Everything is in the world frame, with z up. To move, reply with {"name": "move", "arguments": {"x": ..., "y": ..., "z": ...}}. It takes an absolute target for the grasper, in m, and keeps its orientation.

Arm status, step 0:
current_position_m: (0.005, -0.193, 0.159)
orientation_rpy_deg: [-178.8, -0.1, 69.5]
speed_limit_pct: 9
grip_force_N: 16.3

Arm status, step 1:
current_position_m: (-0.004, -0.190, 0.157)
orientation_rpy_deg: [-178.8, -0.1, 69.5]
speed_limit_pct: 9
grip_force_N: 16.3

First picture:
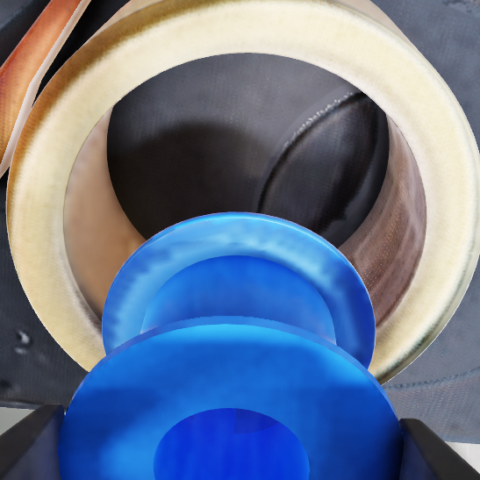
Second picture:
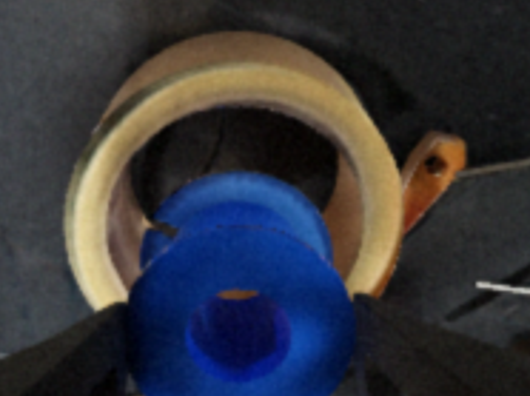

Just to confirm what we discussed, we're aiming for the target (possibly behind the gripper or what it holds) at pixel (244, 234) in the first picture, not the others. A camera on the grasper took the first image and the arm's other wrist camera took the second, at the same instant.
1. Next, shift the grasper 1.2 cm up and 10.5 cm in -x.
{"name": "move", "arguments": {"x": -0.109, "y": -0.190, "z": 0.169}}

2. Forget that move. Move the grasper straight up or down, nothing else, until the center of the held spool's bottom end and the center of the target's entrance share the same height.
{"name": "move", "arguments": {"x": -0.004, "y": -0.190, "z": 0.128}}
